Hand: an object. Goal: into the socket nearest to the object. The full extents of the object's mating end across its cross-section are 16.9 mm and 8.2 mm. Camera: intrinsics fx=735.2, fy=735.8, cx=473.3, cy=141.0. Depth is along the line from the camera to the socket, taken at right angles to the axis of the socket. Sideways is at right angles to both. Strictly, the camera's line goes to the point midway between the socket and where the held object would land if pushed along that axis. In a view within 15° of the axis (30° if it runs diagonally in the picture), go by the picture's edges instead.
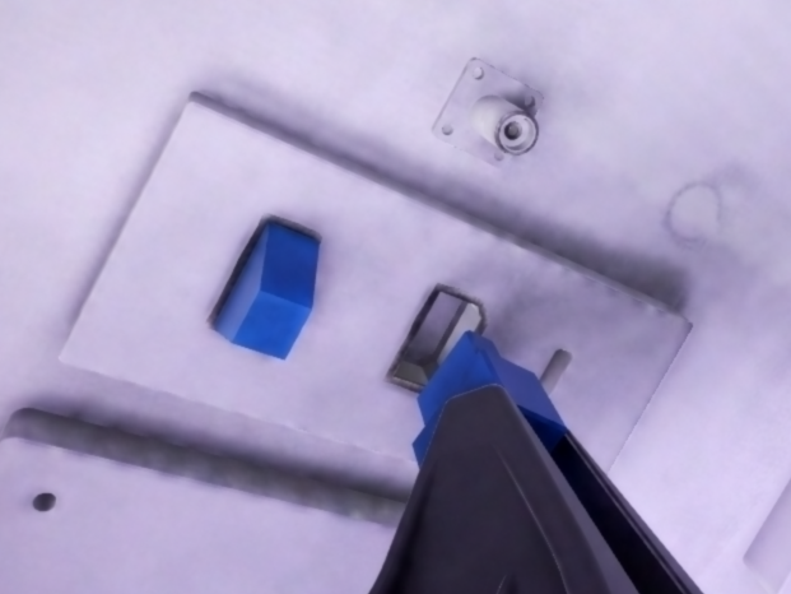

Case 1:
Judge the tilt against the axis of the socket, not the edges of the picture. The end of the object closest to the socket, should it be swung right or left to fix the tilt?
It should be swung left.

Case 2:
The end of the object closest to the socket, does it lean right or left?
It leans right.

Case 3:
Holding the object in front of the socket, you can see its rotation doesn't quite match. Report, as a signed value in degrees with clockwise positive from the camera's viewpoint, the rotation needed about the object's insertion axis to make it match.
-5 degrees

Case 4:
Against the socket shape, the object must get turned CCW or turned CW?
CCW

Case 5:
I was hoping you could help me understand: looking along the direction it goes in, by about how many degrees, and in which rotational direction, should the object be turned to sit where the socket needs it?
5° counterclockwise
